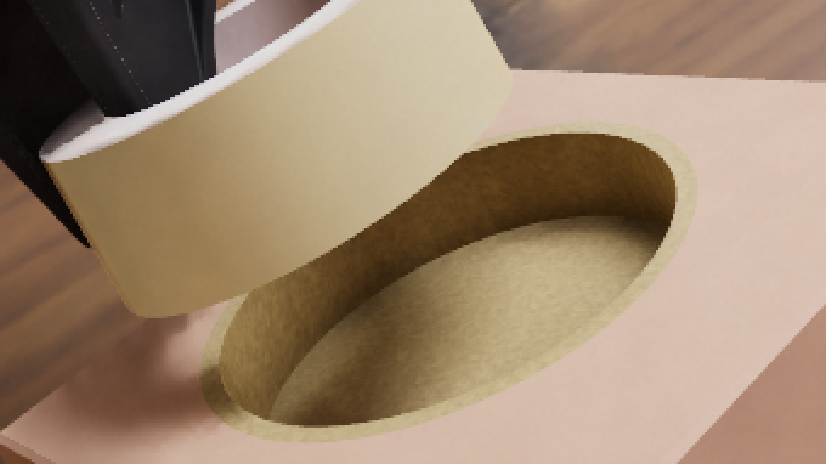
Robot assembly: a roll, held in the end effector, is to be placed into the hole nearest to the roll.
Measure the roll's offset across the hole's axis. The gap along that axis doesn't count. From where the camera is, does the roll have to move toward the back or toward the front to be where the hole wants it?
front

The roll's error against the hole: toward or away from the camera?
Away

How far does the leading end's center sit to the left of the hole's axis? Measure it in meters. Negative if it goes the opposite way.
+0.0120

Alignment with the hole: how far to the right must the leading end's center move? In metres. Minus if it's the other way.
+0.0120

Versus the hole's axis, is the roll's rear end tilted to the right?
No

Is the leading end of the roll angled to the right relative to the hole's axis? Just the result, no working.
Yes

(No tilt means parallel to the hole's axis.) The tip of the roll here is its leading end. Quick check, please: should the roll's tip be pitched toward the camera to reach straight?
No

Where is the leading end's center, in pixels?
[318, 180]

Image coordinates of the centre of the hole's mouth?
[443, 263]

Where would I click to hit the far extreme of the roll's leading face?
[302, 131]

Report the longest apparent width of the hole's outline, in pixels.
495 px

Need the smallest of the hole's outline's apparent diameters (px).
221 px

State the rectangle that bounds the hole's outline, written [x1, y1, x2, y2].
[219, 133, 676, 425]

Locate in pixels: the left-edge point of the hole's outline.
[219, 373]

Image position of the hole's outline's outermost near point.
[502, 376]

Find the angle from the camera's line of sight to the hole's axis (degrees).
65°

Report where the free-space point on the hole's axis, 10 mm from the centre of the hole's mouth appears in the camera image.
[416, 205]

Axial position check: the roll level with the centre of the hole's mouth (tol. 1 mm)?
No

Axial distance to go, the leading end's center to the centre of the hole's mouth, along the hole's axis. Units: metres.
0.0146 m

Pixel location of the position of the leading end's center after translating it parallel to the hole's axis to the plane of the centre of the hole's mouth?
[355, 260]
